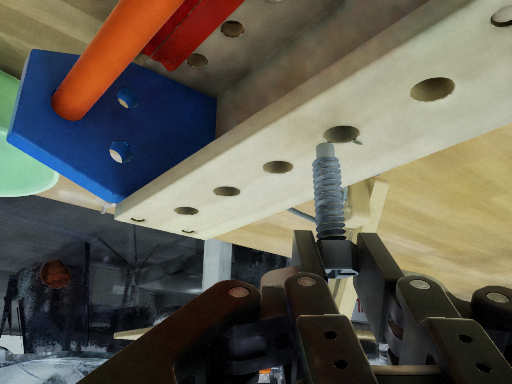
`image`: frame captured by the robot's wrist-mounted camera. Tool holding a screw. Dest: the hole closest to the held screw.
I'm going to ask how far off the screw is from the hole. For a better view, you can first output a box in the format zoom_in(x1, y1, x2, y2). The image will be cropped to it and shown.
zoom_in(230, 100, 410, 280)
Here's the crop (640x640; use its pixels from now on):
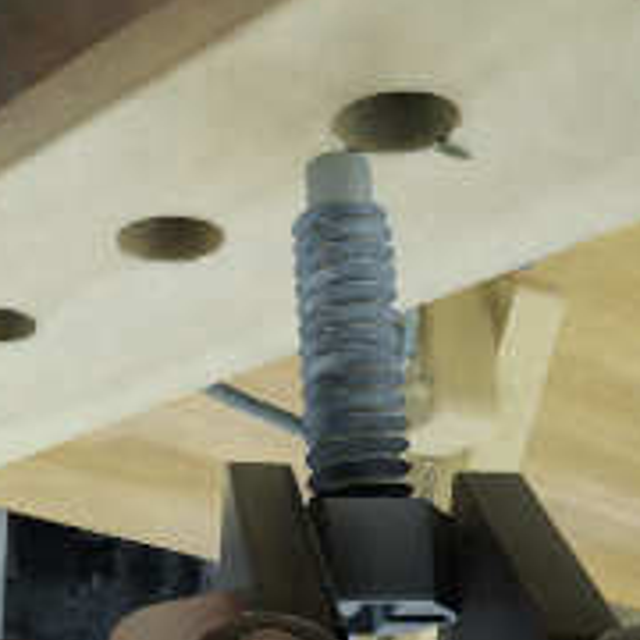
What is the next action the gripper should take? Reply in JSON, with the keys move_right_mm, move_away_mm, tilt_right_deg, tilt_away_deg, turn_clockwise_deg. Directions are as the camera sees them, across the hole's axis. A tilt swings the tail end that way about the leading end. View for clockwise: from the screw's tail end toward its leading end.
{"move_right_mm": 6.8, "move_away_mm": 2.9, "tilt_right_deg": -1, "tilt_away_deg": -1, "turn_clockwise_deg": 0}
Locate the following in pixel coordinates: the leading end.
(337, 163)
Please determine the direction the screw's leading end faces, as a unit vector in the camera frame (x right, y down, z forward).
[-0.01, -0.93, 0.37]
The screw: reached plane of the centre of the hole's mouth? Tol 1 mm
No
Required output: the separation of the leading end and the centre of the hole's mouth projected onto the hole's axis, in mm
6 mm
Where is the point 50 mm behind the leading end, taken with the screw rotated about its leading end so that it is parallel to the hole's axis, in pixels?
(360, 605)
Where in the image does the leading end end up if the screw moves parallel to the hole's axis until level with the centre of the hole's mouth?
(334, 116)
